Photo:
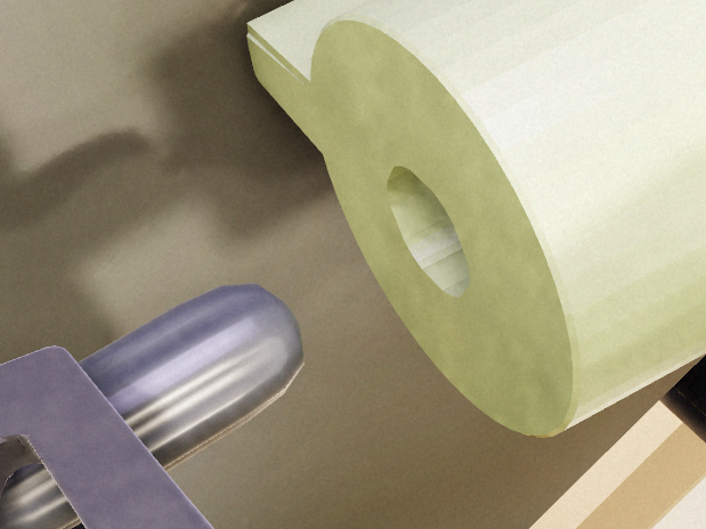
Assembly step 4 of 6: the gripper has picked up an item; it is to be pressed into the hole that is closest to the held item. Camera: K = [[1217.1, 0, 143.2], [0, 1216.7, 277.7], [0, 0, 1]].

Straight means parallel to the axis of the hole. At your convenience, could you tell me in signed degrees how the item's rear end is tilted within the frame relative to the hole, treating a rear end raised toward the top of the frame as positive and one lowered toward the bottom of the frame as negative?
-4°
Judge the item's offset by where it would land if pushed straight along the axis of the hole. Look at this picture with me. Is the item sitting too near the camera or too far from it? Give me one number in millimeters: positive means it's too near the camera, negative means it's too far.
-5.0 mm
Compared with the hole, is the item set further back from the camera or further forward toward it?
Further back
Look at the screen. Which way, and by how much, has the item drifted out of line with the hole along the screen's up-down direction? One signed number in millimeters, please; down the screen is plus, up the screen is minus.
+1.6 mm
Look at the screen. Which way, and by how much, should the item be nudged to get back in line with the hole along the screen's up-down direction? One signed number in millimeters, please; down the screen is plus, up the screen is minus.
-1.6 mm
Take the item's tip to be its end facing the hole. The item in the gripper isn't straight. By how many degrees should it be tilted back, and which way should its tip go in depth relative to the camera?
3°, tip away from the camera
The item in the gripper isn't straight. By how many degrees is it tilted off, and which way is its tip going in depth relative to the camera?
3°, tip toward the camera
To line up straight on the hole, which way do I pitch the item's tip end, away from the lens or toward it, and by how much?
Away from the lens, 3°
